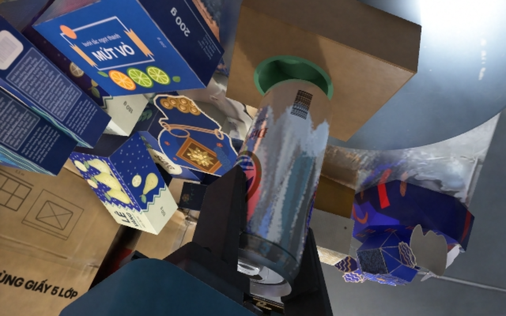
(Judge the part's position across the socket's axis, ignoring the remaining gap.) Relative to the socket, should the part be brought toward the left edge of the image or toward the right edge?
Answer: It should be brought toward the left edge.

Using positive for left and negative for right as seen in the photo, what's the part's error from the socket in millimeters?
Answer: -8 mm

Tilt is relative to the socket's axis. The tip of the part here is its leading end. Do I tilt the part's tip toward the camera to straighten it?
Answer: Yes.

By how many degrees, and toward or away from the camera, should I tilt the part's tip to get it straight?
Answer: 12.1 degrees, toward the camera.

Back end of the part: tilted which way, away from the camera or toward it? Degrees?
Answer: Toward the camera, 12.1°
